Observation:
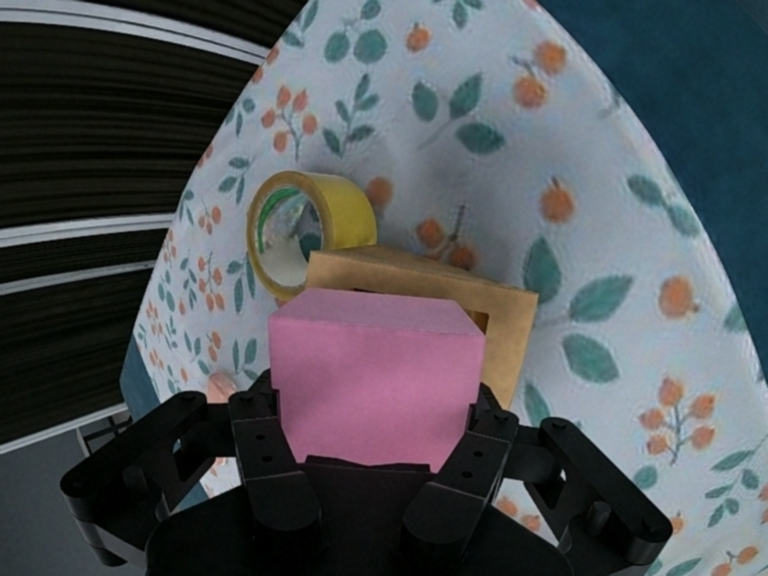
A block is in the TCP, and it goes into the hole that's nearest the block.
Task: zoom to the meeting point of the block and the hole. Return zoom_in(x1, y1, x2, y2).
zoom_in(190, 140, 550, 500)
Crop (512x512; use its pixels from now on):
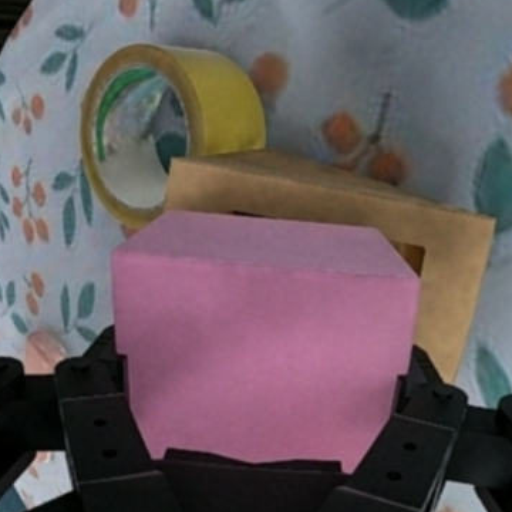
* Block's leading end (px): (267, 315)
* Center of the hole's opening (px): (311, 325)
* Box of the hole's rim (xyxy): [197, 209, 430, 423]
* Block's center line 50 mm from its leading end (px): (260, 387)
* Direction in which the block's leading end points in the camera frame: [0.02, -0.18, 0.98]
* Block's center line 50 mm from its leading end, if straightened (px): (264, 374)
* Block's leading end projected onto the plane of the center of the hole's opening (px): (267, 310)

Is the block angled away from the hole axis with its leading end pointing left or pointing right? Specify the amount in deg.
Right, 1.5°

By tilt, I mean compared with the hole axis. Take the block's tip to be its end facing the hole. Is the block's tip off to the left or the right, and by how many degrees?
The right, 1.5°

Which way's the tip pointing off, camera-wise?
Toward the camera.

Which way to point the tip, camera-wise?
Away from the camera.

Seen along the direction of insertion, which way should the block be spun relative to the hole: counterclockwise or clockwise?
It should be spun clockwise.

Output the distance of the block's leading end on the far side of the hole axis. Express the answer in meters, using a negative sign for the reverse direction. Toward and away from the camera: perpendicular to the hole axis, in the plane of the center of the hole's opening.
-0.0071

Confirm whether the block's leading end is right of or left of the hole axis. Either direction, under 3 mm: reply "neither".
Left

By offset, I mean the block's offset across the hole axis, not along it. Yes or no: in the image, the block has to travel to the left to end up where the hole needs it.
No
